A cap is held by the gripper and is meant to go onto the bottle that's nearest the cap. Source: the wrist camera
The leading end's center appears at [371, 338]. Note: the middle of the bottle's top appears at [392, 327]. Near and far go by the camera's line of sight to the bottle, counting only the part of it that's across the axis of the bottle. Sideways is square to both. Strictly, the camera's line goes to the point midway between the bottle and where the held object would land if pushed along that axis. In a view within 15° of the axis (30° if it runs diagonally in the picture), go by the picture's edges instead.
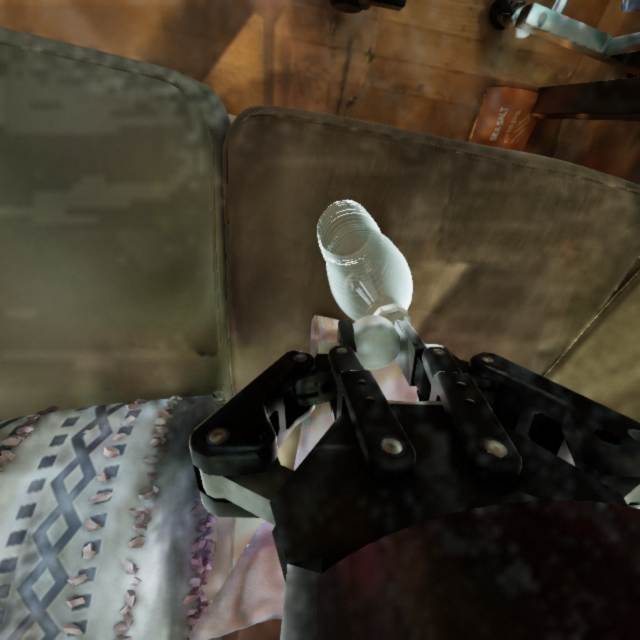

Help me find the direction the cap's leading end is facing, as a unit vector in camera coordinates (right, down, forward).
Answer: [0.00, -0.38, 0.93]

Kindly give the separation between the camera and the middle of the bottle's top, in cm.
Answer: 18.1 cm

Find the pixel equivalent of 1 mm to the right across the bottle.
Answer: 1.6

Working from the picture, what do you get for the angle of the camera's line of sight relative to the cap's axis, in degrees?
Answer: 28

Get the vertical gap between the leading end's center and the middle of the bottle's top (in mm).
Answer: 8.8

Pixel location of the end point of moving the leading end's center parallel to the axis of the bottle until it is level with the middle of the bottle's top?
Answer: [368, 328]

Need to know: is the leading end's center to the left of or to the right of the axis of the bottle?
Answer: left

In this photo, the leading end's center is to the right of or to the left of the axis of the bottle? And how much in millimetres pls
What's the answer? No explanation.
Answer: 14.1 mm left

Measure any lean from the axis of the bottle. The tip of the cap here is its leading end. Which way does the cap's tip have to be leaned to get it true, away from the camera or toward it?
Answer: Toward

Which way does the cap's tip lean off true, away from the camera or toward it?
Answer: Away
